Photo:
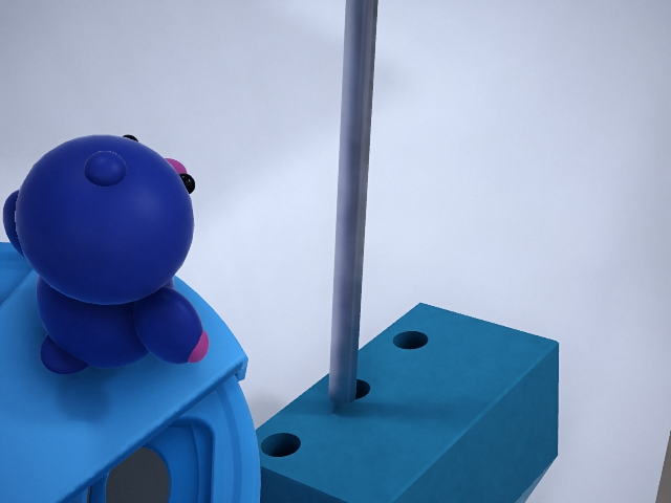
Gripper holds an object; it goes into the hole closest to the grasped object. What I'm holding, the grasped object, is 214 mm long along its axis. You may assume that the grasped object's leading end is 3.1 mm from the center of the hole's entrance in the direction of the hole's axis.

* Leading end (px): (341, 396)
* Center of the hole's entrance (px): (349, 389)
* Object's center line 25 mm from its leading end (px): (351, 298)
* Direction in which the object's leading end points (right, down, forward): [-0.07, 0.87, 0.48]
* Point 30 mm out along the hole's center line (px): (339, 270)
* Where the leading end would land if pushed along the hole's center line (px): (342, 408)
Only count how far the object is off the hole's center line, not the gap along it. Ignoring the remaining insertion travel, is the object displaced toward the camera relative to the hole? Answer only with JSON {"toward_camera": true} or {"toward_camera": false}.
{"toward_camera": true}
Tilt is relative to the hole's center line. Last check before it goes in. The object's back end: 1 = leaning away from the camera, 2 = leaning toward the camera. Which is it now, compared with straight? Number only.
2
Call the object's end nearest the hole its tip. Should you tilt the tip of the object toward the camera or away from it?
toward
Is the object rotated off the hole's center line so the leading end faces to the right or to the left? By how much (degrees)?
9 degrees left
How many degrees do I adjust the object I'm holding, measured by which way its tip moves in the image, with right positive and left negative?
9°
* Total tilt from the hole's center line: 9 degrees
